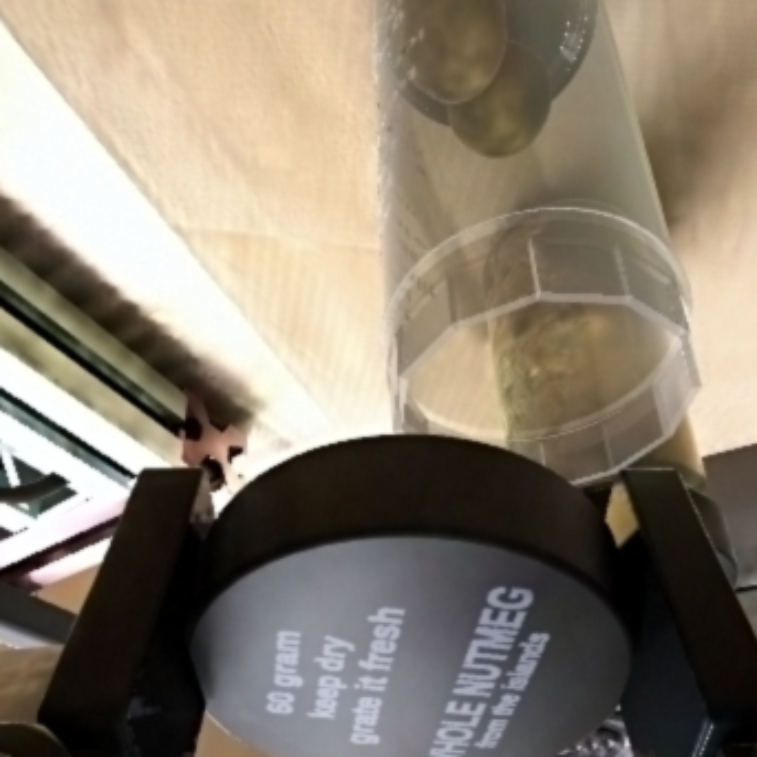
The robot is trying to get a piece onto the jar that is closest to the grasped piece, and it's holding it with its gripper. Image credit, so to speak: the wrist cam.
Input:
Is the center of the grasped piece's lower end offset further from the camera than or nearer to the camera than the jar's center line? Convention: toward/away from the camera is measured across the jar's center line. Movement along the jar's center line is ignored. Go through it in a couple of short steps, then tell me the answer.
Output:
Leading end at (412, 593), jar at (545, 408)
Gap along the axis ≈ 30.6 mm
Pushed straight on, it lands at (401, 397)
Its miss has a component of 29.9 px nearer to the camera
Scale that way ≈ 4.54 px/mm
Offset = 29.9 / 4.54 = 6.6 mm
So: Nearer
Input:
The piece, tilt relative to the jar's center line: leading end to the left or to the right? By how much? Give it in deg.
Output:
1° right
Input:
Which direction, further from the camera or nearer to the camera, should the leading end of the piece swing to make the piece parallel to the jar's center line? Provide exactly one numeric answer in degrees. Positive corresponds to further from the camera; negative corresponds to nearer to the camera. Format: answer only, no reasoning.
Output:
-13
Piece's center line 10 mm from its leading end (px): (412, 661)
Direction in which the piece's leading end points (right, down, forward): [-0.01, -0.76, 0.65]
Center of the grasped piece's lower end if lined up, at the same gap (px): (575, 598)
